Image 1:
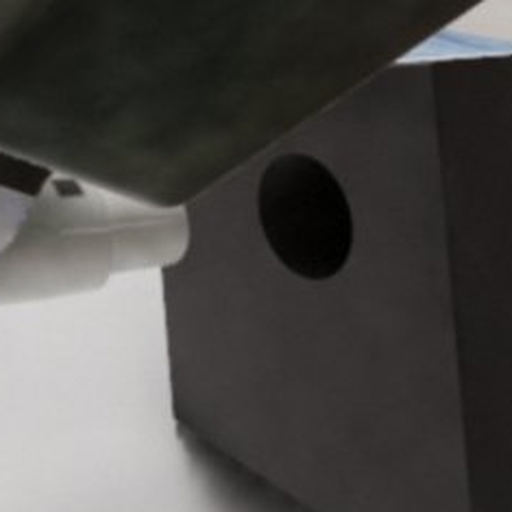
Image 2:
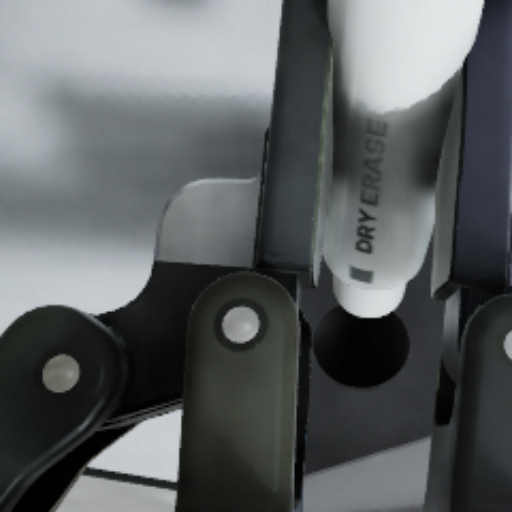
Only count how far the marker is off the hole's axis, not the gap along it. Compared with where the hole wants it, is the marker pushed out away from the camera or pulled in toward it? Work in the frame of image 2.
Pulled in
